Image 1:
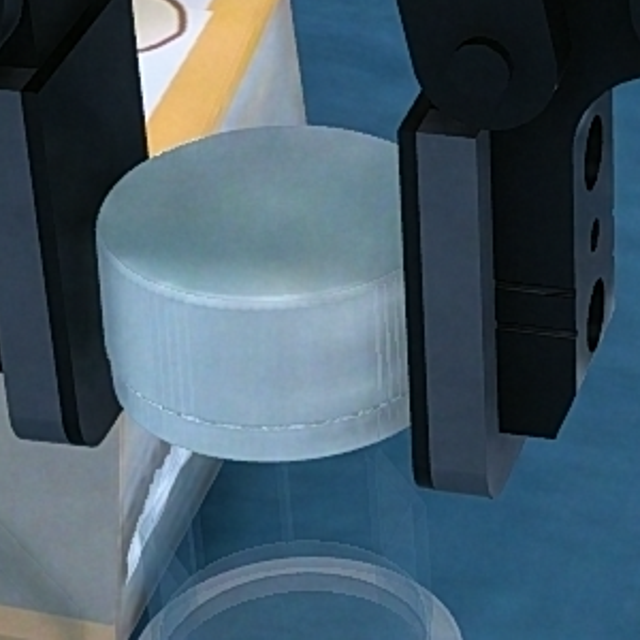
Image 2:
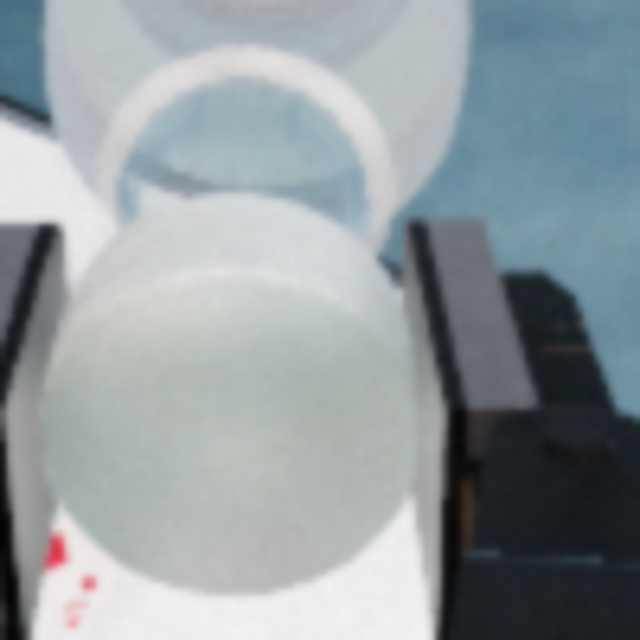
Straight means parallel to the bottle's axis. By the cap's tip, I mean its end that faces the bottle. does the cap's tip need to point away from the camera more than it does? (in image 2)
yes

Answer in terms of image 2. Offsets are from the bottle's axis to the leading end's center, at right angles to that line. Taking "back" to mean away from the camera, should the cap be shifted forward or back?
forward

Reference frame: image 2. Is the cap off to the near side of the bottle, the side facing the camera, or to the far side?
far
